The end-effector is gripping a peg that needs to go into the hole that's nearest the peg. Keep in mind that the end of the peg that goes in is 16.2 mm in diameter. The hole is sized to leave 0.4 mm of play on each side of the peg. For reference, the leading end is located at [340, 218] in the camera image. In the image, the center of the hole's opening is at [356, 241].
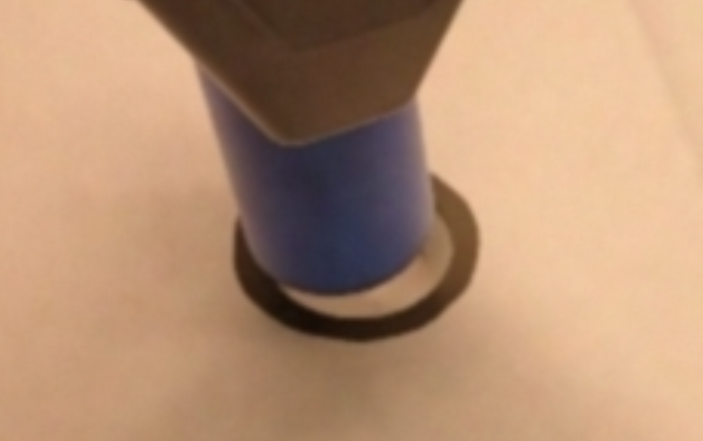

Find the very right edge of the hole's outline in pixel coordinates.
[453, 243]
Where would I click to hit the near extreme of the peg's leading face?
[339, 299]
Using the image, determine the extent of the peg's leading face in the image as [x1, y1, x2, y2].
[246, 142, 434, 299]
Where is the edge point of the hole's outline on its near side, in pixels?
[355, 318]
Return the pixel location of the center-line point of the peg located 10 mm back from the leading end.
[324, 149]
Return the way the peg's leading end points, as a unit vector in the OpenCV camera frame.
[0.08, 0.56, 0.83]
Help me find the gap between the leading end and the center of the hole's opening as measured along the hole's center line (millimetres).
7 mm
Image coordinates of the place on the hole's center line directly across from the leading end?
[358, 190]
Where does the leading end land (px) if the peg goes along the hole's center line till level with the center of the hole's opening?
[339, 269]
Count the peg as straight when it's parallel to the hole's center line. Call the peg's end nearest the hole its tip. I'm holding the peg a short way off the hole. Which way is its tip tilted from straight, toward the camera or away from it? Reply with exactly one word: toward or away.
away
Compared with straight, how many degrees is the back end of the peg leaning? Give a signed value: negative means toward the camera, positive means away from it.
-6°
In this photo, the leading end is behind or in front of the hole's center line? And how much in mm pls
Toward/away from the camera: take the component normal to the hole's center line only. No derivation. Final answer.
in front, 3 mm
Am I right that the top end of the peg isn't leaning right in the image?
Yes
